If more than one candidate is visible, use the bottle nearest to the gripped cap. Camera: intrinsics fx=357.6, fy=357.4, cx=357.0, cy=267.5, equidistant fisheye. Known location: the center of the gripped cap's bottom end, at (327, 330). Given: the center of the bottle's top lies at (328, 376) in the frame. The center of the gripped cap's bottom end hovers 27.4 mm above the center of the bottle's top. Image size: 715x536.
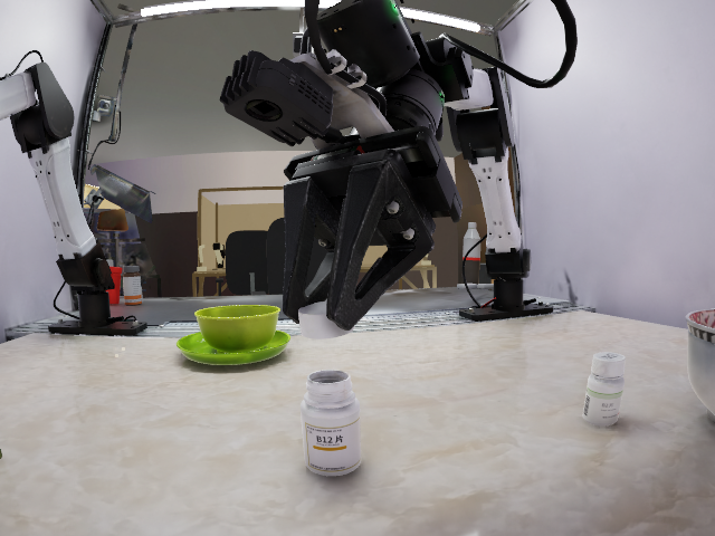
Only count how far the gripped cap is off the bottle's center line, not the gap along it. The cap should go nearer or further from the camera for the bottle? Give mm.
Further, 4.9 mm.
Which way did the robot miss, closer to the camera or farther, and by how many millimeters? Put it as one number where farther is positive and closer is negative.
-4.9 mm
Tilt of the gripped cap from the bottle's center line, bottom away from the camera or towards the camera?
away
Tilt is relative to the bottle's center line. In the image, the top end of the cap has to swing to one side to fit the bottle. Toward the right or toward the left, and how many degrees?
Toward the right, 5°
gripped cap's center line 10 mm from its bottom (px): (325, 311)
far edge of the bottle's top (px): (328, 369)
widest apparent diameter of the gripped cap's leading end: 54 px
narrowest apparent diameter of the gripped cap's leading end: 16 px
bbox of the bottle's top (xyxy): [306, 369, 350, 383]
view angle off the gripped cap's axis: 73°
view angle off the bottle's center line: 71°
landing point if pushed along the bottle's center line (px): (329, 379)
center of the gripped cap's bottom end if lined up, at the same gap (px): (326, 328)
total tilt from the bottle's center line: 7°
